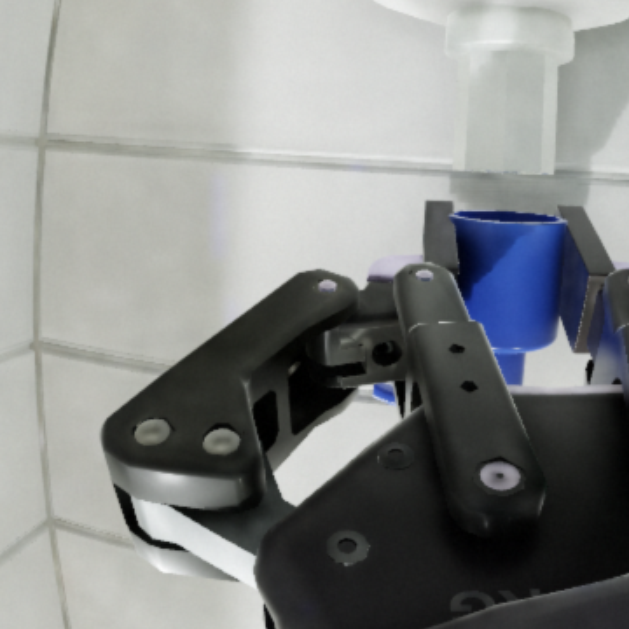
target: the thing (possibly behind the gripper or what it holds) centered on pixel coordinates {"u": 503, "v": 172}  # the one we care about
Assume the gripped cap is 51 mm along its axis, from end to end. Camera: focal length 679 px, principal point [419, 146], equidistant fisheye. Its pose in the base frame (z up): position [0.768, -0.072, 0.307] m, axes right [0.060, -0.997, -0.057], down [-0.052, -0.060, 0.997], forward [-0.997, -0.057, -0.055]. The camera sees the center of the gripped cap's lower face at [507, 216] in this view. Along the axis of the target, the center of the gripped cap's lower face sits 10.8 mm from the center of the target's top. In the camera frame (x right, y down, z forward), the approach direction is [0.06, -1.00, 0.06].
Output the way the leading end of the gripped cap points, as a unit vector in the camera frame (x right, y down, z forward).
[0.05, -1.00, 0.00]

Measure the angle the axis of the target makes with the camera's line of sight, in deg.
88.6 degrees

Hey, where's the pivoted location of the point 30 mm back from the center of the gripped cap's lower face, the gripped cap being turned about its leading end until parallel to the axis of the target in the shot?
[499, 335]

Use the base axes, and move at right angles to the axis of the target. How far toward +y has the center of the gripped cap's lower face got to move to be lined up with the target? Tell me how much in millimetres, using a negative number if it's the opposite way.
1.7

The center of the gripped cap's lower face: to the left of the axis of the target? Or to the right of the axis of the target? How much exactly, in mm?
Right, 1.7 mm

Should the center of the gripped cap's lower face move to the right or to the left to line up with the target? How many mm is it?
Left, 1.7 mm

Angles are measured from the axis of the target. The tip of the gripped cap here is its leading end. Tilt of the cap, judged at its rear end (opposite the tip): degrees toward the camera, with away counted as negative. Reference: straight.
-3.4°

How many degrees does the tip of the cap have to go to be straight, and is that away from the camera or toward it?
3.4°, away from the camera

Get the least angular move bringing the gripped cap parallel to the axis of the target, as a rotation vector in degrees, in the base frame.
[-1, 3, 0]

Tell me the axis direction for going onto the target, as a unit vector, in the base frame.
[0.00, 0.00, -1.00]

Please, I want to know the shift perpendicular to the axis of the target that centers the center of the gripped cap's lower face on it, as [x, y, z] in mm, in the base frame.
[-0.1, 1.7, 0.0]
